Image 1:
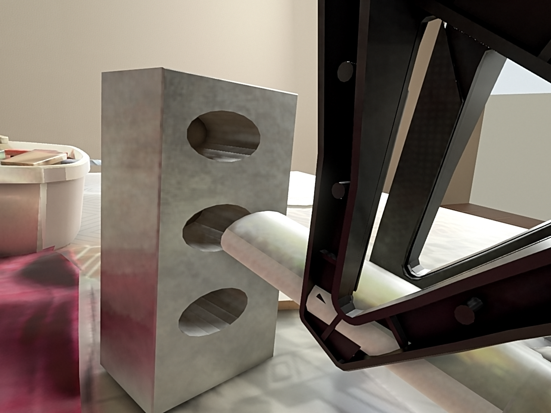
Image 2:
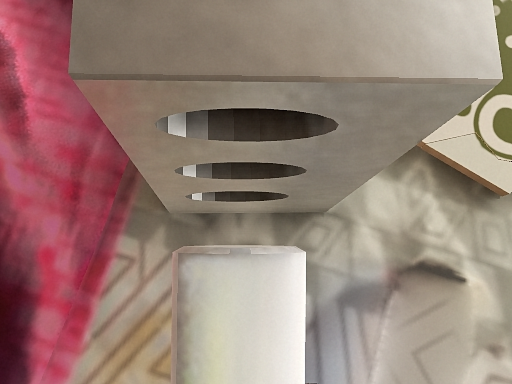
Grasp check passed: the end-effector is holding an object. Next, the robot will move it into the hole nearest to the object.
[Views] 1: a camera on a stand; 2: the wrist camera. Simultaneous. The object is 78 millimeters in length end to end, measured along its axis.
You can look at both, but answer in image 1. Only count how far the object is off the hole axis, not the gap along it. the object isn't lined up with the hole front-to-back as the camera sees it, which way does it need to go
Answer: back, away from the camera
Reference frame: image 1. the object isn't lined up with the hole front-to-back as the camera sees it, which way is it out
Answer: forward, toward the camera
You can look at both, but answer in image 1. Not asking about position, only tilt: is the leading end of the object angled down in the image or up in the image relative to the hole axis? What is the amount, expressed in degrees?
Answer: 10° up
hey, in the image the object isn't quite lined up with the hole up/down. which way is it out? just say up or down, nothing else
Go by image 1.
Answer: up
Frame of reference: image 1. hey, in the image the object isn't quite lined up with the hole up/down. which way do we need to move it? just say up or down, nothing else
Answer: down
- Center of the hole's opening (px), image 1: [221, 227]
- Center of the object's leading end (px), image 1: [255, 232]
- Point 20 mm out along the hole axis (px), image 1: [269, 245]
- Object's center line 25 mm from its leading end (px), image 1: [327, 276]
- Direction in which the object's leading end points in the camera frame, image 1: [-0.68, -0.36, 0.63]
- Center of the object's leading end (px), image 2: [240, 245]
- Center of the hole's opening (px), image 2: [241, 171]
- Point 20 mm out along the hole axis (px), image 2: [242, 272]
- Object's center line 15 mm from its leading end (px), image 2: [239, 324]
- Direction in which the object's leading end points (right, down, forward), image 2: [0.01, -1.00, 0.02]
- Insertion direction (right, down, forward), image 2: [-0.02, -0.98, 0.20]
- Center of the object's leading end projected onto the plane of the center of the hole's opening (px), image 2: [239, 168]
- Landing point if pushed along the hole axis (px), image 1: [220, 220]
